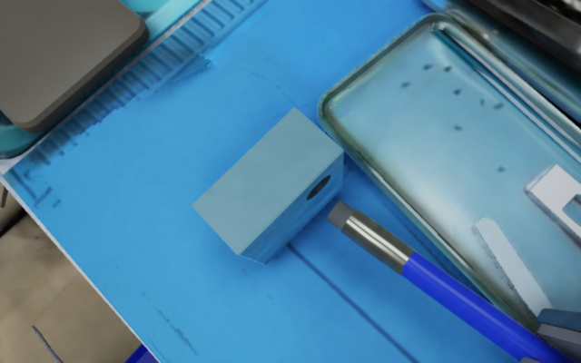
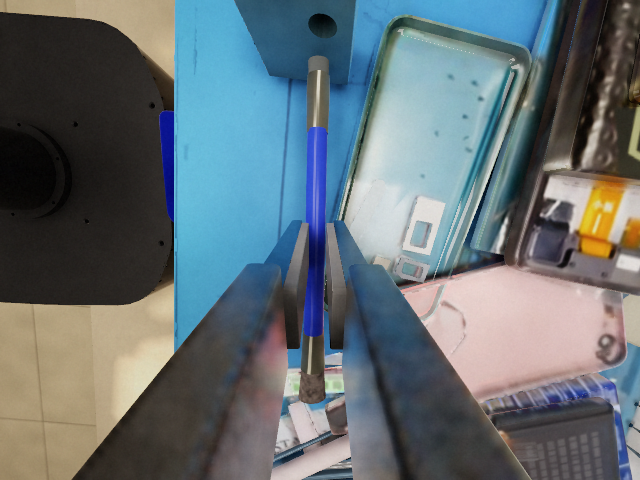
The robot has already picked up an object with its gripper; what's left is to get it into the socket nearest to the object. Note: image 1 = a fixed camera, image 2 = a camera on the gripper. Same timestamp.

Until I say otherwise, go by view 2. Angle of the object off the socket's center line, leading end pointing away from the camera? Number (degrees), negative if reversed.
3

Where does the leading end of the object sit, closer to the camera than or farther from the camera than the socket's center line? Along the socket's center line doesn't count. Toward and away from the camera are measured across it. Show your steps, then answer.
View 2: leading end at (318, 61), socket at (322, 26)
View 1: leading end at (333, 209), socket at (318, 187)
Let g be the gap along the axis, d the offset away from view 2's camera, and s the offset to the right in view 2
s ≈ 0.3 mm
In view 2 it looks 9.8 mm out along the axis: 0.78 g + 0.62 d = 9.8
In view 1 it looks 8.3 mm out along the axis: 0.98 g + 0.2 d + 0.07 s = 8.3
Solving: g = 7.0 mm, d = 7.0 mm
Answer: farther

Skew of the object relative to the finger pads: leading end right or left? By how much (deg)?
right, 1°

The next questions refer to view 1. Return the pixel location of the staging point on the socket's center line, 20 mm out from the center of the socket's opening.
(366, 232)

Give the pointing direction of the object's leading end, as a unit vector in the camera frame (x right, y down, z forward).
[-0.78, -0.56, 0.28]

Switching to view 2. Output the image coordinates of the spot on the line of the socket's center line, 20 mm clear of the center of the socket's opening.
(314, 85)

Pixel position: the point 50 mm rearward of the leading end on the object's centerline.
(316, 187)

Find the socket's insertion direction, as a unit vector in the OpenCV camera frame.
[0.15, -0.98, -0.13]

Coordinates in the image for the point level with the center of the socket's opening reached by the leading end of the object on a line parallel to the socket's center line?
(321, 41)

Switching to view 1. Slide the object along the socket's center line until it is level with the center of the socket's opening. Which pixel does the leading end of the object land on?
(317, 194)
